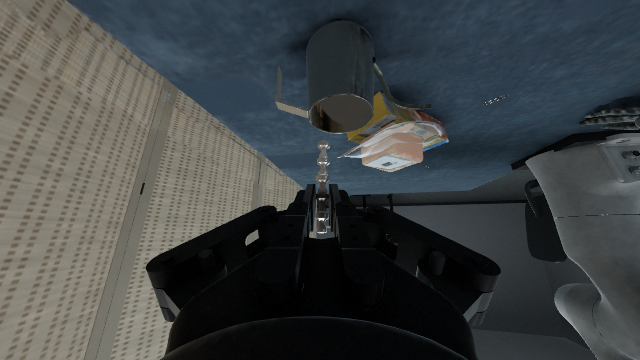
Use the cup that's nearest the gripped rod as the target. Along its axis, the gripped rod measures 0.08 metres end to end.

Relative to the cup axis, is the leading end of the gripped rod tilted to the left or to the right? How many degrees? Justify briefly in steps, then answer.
Leading end at (323, 142)
50 mm back along its center line: (322, 196)
If it were straight, that would be at (324, 196)
The difference has a component of 1.5 px to the left
At about 1.18 px/mm, that's 1.5 / 1.18 = 1.3 mm
Its tail end leans asin(1.3 / 50) = 1° that way, so its leading end points to the right
=> 1° right
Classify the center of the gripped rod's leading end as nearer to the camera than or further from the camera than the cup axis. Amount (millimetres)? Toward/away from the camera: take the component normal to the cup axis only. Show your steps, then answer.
Leading end at (323, 142), cup at (340, 117)
Gap along the axis ≈ 32.9 mm
Pushed straight in, it lands at (323, 112)
Its miss has a component of 5.8 px nearer to the camera
Scale that way ≈ 0.61 px/mm
Offset = 5.8 / 0.61 = 9.5 mm
=> 9.5 mm nearer
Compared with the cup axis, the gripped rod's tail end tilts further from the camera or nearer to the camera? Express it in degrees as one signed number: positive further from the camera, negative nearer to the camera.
0
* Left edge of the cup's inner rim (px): (309, 118)
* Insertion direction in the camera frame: [0.00, -0.96, 0.28]
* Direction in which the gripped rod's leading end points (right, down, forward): [0.03, -0.96, 0.27]
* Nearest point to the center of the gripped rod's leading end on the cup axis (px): (341, 146)
